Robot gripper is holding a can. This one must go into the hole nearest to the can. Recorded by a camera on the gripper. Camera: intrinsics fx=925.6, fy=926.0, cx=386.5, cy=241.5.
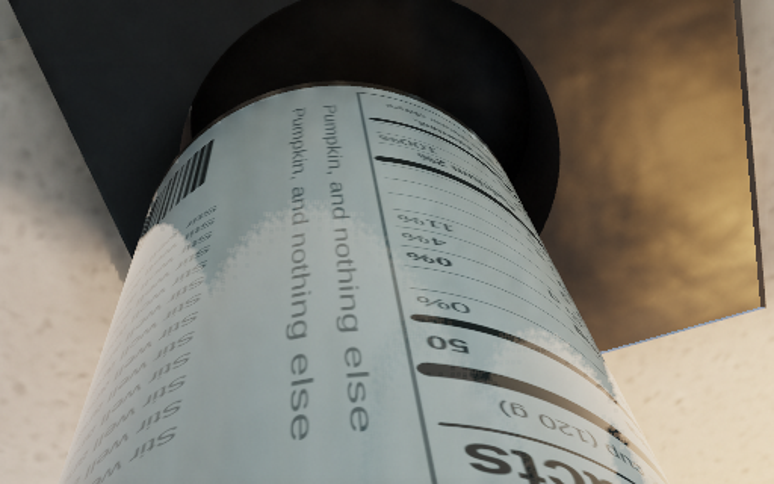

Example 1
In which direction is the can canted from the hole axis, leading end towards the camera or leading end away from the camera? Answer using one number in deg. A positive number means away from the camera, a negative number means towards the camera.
+2

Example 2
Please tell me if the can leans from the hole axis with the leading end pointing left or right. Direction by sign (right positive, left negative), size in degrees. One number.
0

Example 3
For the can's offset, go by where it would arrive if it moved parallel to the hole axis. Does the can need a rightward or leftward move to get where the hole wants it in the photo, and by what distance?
Rightward, 9 mm

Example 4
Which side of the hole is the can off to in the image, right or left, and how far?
Left, 9 mm

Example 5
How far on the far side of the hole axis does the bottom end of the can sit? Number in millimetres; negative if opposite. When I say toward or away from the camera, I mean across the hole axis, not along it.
+13

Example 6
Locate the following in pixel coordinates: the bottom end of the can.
(337, 264)

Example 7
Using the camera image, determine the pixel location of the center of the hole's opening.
(372, 178)

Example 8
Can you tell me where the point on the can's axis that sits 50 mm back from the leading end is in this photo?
(350, 426)

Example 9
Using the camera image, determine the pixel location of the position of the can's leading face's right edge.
(524, 237)

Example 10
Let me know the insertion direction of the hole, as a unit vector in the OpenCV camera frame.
[-0.10, -0.47, 0.88]

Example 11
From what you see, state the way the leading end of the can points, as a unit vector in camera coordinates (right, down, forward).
[-0.09, -0.45, 0.89]

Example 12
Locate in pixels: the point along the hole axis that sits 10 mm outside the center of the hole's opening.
(377, 200)

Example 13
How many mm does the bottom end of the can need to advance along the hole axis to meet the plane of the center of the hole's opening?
9 mm

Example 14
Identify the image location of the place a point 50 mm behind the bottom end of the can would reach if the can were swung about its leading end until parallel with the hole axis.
(354, 433)

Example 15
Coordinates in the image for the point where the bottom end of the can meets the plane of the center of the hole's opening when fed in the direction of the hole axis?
(335, 243)
